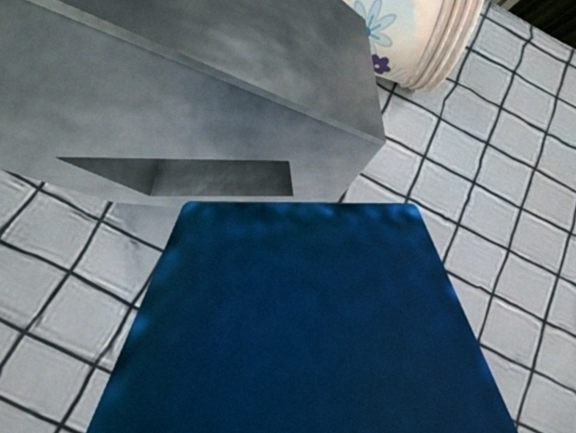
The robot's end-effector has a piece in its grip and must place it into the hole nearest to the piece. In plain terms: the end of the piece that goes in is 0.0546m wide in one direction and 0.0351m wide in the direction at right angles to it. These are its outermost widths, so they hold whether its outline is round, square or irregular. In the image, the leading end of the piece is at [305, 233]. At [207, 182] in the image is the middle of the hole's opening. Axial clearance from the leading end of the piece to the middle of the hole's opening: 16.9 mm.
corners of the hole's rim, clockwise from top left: [53, 156], [294, 160], [293, 196], [149, 196]
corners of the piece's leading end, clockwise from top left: [184, 197], [418, 199], [375, 254], [221, 258]
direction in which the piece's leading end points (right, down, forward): [-0.06, -0.73, 0.68]
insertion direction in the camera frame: [-0.03, -0.93, 0.37]
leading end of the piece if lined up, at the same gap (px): [198, 236]
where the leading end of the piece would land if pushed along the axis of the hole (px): [304, 178]
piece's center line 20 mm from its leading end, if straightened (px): [305, 314]
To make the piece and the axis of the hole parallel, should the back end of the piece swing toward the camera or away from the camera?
away
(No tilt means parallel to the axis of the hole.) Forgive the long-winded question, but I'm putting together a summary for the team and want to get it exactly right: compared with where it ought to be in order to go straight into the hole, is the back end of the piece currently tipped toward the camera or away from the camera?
Toward
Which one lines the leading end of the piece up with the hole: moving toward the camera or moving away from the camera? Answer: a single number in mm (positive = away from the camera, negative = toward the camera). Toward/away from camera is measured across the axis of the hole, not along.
9.6
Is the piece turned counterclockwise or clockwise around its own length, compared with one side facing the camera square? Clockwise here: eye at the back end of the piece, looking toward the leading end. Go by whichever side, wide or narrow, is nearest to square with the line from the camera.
clockwise
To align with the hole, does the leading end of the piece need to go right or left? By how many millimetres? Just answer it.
left, 29.8 mm
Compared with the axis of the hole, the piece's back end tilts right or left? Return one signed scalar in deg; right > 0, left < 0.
-4
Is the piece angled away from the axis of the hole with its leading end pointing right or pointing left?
right
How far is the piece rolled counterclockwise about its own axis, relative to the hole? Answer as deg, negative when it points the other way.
-1
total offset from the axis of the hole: 31.3 mm
